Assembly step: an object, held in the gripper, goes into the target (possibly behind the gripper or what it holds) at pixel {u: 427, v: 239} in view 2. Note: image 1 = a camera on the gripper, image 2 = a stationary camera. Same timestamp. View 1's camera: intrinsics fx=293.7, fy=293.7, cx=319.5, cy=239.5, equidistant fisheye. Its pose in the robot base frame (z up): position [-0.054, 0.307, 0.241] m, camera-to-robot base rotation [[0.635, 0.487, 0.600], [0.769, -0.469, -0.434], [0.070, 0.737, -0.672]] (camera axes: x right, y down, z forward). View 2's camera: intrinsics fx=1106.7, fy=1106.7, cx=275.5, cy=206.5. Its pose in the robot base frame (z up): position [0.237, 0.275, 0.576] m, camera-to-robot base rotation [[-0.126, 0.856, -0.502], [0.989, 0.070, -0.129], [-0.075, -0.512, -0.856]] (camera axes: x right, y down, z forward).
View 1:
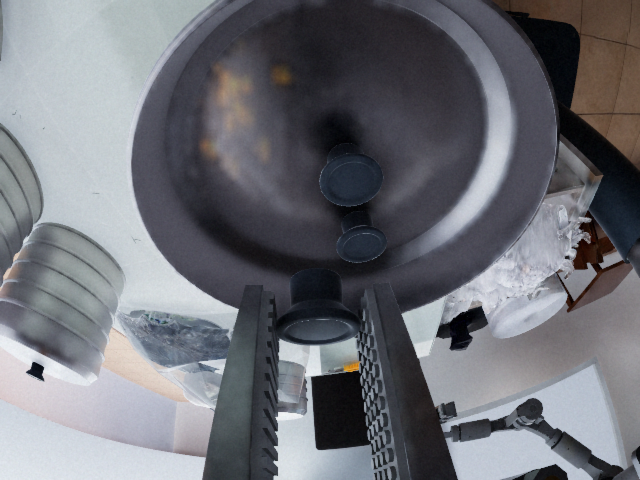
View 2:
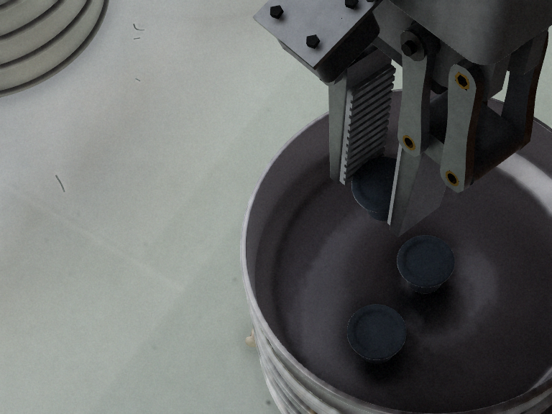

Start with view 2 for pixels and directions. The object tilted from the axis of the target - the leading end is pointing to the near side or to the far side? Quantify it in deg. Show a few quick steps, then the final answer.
If it were straight, the object would be seen about 31° from end-on
It's seen about 29° from end-on
Its tail end leans 31 - 29 = 2° to the near side, so its leading end points to the far side
So: Far side, 2°
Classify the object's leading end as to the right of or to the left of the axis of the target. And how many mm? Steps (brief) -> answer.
Leading end at (385, 204), target at (427, 239)
Gap along the axis ≈ 17.8 mm
Pushed straight in, it lands at (384, 225)
Its miss has a component of 43.3 px left
Scale that way ≈ 2.42 px/mm
Offset = 43.3 / 2.42 = 17.9 mm
So: Left, 17.9 mm
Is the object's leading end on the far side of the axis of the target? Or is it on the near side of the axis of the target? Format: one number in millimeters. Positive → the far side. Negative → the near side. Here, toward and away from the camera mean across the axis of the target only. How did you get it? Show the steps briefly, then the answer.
View 2: leading end at (385, 204), target at (427, 239)
View 1: leading end at (315, 281), target at (363, 221)
Let g be the gap along the axis, d the offset away from view 2's camera, and s the offset to the right in view 2
s ≈ -17.9 mm
In view 2 it looks 12.8 mm out along the axis: 0.49 g + 0.87 d + 0.03 s = 12.8
In view 1 it looks 14.6 mm out along the axis: 0.71 g - 0.63 d - 0.29 s = 14.6
Solving: g = 17.9 mm, d = 5.2 mm
So: 5.2
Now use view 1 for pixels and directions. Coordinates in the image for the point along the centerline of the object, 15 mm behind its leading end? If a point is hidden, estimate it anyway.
(317, 326)
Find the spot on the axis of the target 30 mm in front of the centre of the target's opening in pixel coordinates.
(381, 298)
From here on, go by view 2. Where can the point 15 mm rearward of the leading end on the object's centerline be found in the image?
(383, 185)
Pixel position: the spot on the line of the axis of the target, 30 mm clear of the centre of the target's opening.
(430, 202)
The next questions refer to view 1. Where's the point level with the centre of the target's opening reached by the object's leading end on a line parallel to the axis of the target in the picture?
(312, 239)
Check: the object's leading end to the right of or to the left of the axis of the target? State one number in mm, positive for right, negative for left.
-18.0
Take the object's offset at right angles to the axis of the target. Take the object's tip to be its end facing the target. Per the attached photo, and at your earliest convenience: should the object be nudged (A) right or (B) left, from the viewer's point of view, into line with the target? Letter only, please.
A
